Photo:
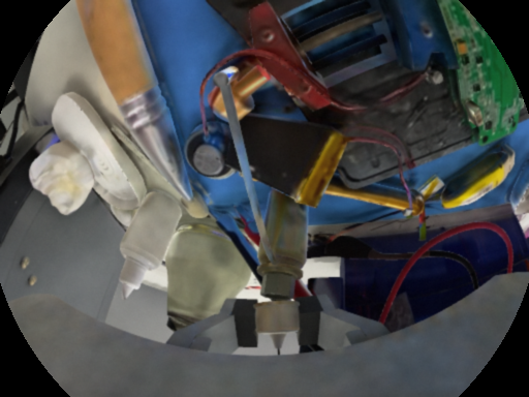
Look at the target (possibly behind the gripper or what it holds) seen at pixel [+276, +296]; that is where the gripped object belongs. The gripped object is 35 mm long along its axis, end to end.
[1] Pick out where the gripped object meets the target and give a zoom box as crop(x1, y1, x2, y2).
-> crop(210, 260, 320, 370)
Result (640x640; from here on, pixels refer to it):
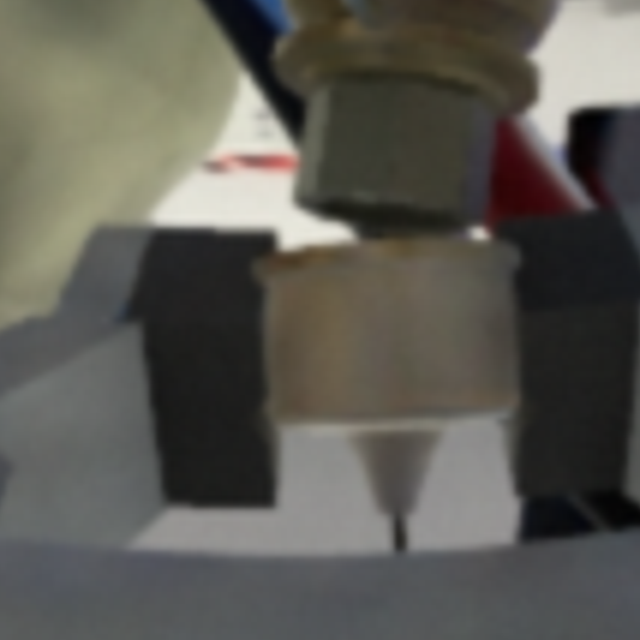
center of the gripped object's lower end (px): (386, 263)
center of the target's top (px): (387, 216)
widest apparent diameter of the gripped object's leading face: 267 px
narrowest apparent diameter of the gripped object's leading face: 45 px
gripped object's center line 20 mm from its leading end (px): (397, 524)
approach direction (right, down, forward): [0.15, -0.75, 0.64]
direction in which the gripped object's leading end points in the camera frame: [-0.02, -0.74, 0.67]
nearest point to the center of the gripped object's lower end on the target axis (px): (382, 253)
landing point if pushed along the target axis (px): (391, 227)

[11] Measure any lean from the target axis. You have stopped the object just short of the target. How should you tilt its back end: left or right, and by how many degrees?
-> Left, 10°

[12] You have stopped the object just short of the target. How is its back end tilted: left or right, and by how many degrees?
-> Right, 10°

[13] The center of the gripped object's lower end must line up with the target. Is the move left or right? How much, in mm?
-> left, 0.4 mm

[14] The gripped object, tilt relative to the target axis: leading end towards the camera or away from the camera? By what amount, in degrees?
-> away, 1°

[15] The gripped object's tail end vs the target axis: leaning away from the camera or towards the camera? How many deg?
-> towards, 1°

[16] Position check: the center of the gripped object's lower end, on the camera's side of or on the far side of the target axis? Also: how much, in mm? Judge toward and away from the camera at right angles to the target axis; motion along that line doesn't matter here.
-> Can't tell exactly from this view: probably between 4.0 mm to the camera's side and 6.0 mm to the far side. I'd look again from closer, or from another side.
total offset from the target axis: 4.4 mm
